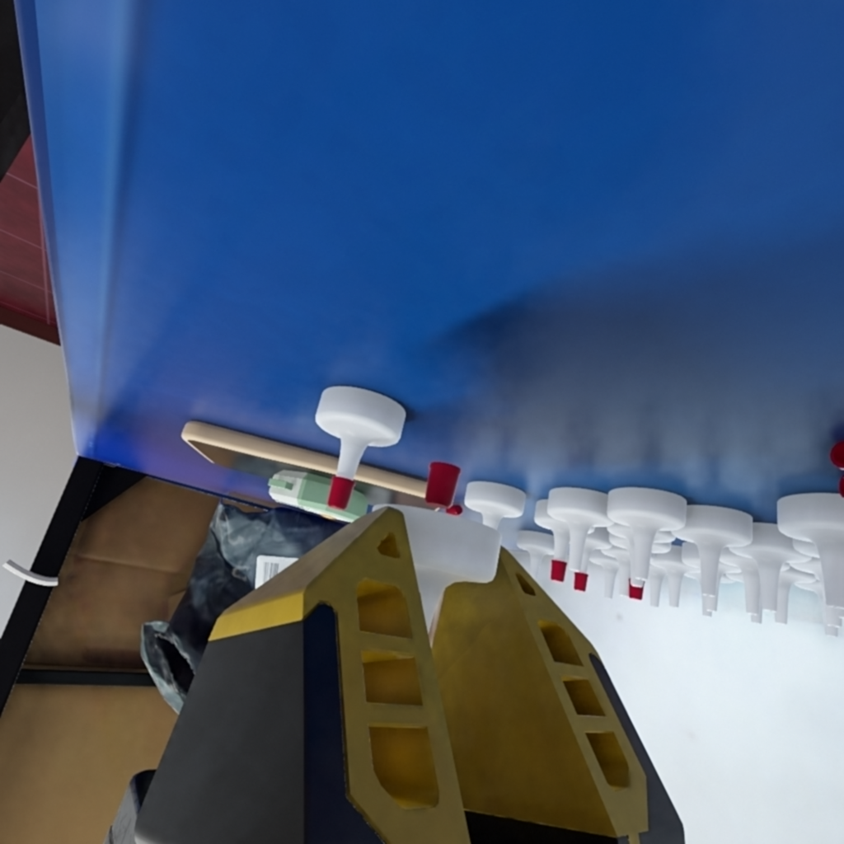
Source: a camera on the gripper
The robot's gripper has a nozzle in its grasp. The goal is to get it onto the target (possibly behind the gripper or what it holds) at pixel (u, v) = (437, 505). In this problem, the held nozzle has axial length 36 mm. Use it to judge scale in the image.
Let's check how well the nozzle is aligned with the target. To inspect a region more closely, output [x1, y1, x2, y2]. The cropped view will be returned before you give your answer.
[350, 460, 530, 640]
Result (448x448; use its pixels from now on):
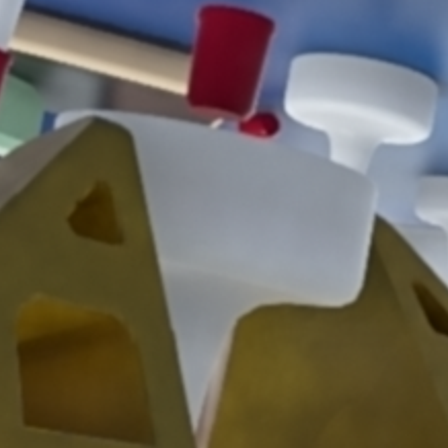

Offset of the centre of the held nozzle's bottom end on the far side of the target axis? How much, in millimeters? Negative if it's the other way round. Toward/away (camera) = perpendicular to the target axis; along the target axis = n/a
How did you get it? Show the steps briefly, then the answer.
Leading end at x=215, y=153, target at x=217, y=114
Gap along the axis ≈ 4.4 mm
Pushed straight on, it lands at x=224, y=109
Its miss has a component of 6.1 px closer to the camera
Scale that way ≈ 1.71 px/mm
Offset = 6.1 / 1.71 = 3.6 mm
Answer: -3.6

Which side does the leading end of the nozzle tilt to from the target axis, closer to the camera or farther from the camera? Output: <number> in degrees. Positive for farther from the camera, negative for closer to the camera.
0

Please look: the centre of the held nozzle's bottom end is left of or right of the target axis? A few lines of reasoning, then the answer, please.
Leading end at x=215, y=153, target at x=217, y=114
Gap along the axis ≈ 4.4 mm
Pushed straight on, it lands at x=224, y=109
Its miss has a component of 6.1 px right
Scale that way ≈ 9.9 px/mm
Offset = 6.1 / 9.9 = 0.6 mm
Answer: Right

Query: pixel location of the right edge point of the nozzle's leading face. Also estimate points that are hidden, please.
x=376, y=189

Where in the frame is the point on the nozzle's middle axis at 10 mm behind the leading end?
x=194, y=256

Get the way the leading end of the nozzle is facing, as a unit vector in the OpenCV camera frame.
[0.22, -0.92, 0.32]

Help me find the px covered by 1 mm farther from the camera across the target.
1.7

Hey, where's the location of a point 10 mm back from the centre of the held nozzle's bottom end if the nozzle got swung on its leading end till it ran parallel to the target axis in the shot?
x=195, y=256

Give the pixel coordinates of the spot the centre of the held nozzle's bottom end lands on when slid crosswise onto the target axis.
x=208, y=157
